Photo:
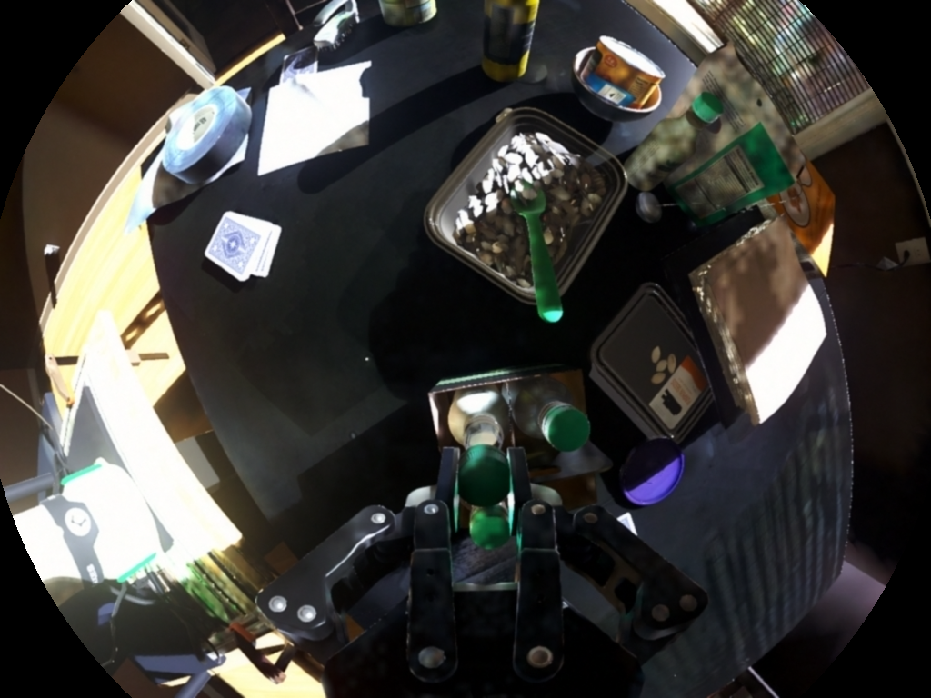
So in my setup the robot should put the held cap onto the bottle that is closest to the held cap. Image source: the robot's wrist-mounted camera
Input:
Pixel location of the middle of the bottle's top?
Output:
[484, 446]
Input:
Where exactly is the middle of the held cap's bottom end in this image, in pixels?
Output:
[483, 467]
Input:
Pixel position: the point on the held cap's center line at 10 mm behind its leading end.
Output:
[483, 476]
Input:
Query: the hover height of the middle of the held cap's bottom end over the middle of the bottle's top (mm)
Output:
29 mm
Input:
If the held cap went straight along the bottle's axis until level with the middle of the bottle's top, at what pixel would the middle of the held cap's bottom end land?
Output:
[481, 449]
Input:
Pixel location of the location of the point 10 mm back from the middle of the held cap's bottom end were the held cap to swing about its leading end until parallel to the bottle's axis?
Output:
[484, 475]
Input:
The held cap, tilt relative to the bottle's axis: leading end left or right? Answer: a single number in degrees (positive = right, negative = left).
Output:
1.8
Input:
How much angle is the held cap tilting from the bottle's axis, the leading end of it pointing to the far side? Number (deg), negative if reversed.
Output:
-2.3
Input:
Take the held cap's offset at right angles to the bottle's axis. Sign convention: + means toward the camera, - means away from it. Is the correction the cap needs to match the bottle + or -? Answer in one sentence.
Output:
The correction is +.
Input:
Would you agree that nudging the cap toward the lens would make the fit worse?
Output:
No
